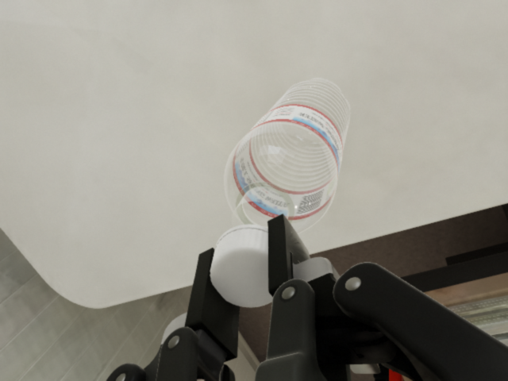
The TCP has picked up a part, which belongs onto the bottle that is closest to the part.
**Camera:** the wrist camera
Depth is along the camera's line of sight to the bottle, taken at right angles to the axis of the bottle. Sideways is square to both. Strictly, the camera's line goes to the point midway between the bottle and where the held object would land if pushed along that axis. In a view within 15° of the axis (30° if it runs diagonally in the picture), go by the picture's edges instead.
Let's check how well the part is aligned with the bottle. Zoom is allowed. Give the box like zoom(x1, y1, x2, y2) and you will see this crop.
zoom(200, 140, 380, 320)
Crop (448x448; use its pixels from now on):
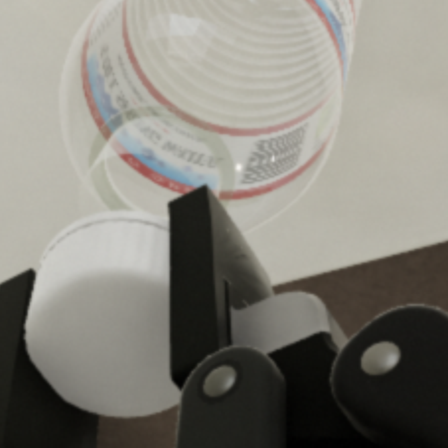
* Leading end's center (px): [126, 286]
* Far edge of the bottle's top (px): [133, 228]
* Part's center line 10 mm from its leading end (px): [121, 326]
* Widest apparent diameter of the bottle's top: 150 px
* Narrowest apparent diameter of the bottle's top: 124 px
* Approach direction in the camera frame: [0.28, -0.45, 0.85]
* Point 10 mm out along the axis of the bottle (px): [146, 201]
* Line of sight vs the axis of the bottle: 34 degrees
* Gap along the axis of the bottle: 40 mm
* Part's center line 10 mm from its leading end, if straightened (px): [106, 326]
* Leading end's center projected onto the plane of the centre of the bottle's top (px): [185, 164]
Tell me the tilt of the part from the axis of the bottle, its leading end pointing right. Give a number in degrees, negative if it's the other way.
-11
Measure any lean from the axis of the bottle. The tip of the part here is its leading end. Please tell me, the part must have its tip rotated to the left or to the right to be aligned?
To the right.
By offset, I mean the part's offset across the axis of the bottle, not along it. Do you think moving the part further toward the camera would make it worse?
Yes
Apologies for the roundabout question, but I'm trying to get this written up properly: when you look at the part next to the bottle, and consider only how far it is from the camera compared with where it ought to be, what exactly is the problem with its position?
It's too close to the camera
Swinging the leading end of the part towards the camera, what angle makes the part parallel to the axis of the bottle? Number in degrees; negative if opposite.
7
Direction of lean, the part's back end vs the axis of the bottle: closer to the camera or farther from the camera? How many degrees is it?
7 degrees closer
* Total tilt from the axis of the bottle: 13 degrees
